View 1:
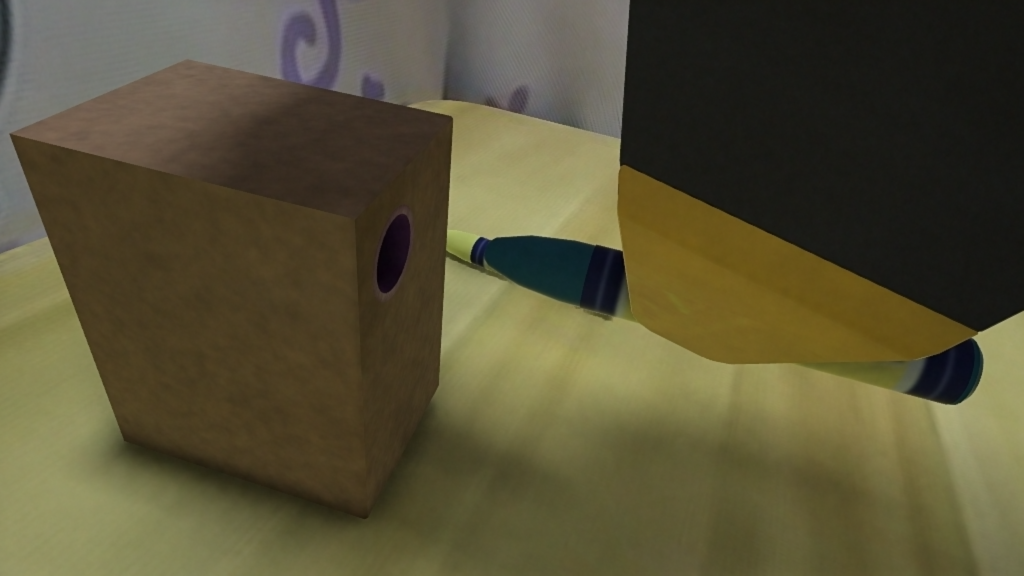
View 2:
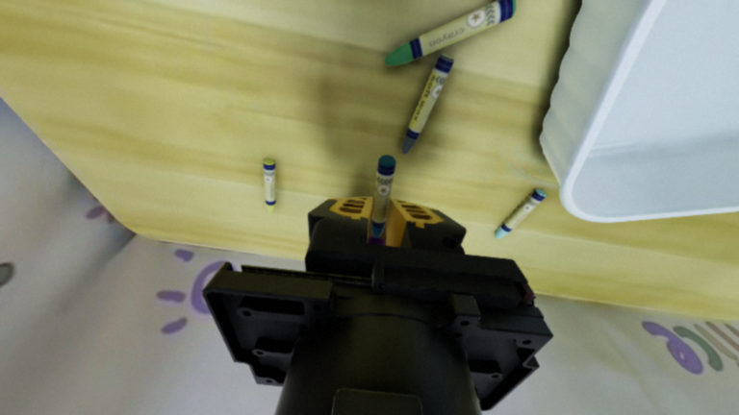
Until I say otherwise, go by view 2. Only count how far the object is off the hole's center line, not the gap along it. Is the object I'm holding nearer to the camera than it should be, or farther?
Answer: It's nearer than it should be.
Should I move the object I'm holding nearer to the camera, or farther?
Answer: I should move it farther.
